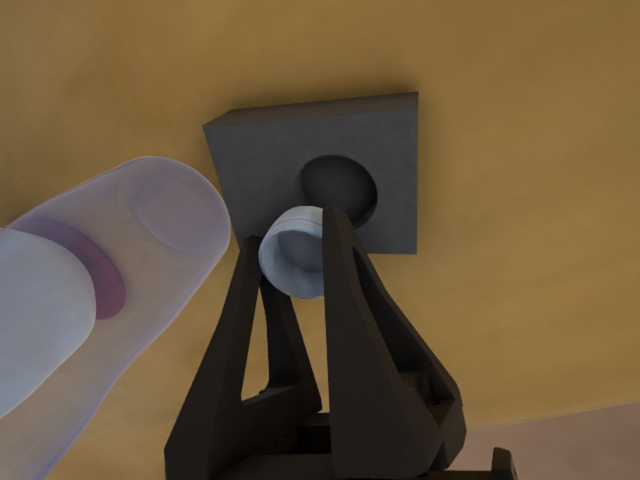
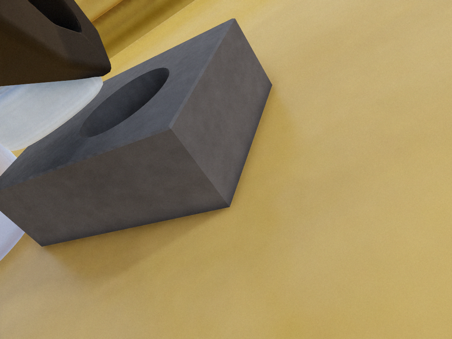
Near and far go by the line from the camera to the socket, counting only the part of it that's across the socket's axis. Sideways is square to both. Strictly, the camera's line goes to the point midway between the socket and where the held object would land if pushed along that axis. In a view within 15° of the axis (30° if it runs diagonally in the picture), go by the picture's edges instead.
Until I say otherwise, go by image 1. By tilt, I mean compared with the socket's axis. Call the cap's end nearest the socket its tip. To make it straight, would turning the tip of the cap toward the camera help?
Yes
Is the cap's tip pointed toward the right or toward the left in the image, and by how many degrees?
Toward the right, 3°
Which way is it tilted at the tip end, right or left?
right
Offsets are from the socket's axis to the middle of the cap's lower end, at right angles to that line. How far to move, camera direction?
18.2 mm toward the camera.
